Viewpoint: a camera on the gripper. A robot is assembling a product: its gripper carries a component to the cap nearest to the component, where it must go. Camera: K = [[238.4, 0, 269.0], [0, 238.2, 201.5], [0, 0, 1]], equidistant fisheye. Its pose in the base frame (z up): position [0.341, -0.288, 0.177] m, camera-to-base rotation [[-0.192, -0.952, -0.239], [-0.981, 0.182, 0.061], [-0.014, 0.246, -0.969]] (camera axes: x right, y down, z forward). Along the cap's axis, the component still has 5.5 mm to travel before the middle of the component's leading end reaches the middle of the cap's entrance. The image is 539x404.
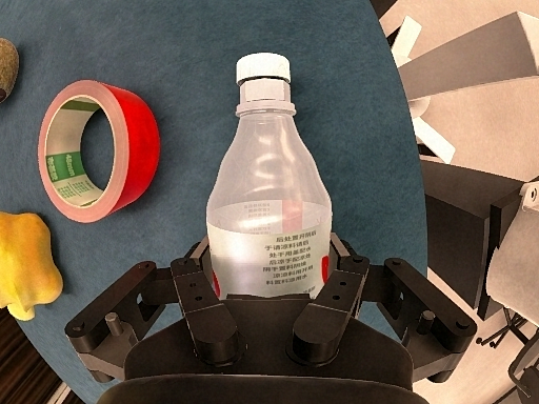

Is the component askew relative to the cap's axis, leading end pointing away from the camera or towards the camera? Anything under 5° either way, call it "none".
none
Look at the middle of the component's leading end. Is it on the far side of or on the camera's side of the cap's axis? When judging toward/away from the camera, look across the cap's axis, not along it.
camera's side
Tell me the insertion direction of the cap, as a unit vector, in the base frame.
[0.99, -0.16, 0.00]
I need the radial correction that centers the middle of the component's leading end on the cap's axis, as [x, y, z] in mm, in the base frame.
[0.2, 1.1, -14.5]
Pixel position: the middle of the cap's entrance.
(263, 82)
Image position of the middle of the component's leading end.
(264, 85)
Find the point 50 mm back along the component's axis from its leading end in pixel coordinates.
(267, 177)
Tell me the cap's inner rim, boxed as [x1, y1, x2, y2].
[240, 76, 286, 87]
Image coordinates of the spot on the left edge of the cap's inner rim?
(240, 83)
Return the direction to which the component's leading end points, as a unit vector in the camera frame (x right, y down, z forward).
[-0.03, -0.98, -0.21]
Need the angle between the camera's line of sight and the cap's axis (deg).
76°
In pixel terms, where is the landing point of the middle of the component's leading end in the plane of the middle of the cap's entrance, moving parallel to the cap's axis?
(264, 76)
